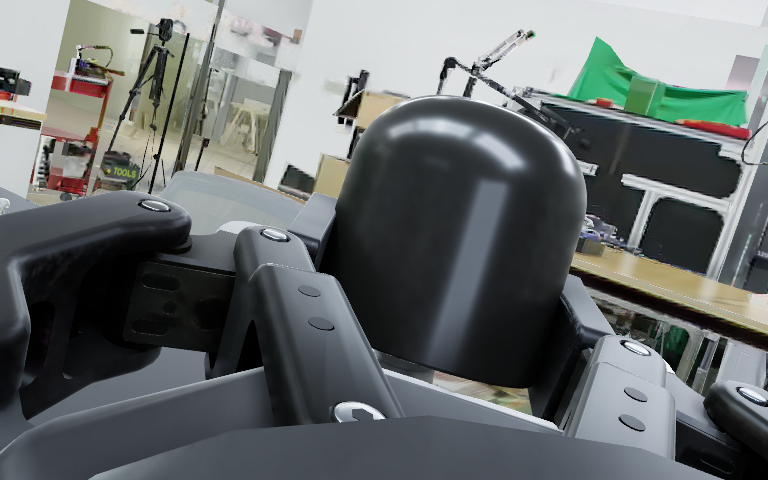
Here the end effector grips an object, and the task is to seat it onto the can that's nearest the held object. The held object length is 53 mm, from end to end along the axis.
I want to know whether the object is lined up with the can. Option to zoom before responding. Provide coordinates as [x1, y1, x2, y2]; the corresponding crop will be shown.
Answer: [230, 100, 610, 480]
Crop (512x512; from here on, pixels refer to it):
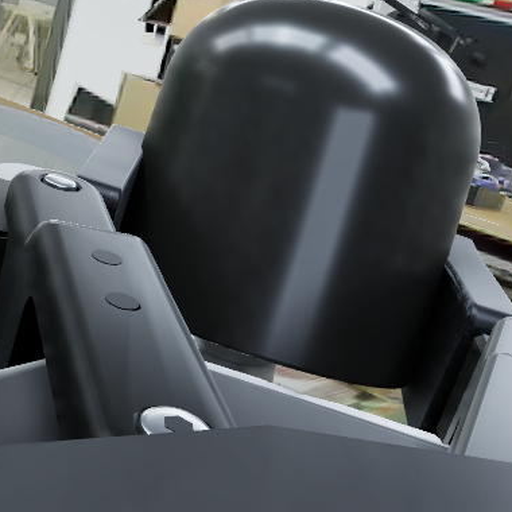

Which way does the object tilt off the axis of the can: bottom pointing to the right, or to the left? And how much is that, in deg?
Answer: left, 1°

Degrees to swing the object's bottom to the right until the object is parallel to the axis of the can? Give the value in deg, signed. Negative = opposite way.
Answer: 1

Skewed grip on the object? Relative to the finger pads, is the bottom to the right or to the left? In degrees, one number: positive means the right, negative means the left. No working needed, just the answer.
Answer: 0

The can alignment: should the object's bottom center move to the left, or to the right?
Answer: left

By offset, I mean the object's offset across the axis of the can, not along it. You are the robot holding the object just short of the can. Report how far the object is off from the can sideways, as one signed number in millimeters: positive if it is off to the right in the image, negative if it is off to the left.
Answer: +2.6 mm

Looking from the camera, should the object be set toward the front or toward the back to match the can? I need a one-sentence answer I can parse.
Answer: It should be set toward the back.

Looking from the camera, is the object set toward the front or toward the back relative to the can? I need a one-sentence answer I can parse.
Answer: It is set toward the front.

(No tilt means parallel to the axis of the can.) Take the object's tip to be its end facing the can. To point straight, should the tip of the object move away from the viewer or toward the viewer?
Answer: away

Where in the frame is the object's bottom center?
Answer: (251, 328)

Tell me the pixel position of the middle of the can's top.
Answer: (228, 347)

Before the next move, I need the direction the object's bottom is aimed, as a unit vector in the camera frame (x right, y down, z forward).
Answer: [-0.30, 0.95, 0.01]

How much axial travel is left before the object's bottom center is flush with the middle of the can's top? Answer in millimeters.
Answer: 5.0 mm

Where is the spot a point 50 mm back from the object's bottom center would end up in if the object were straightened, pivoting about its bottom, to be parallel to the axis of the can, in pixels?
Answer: (342, 29)

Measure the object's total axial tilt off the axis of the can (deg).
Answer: 8°
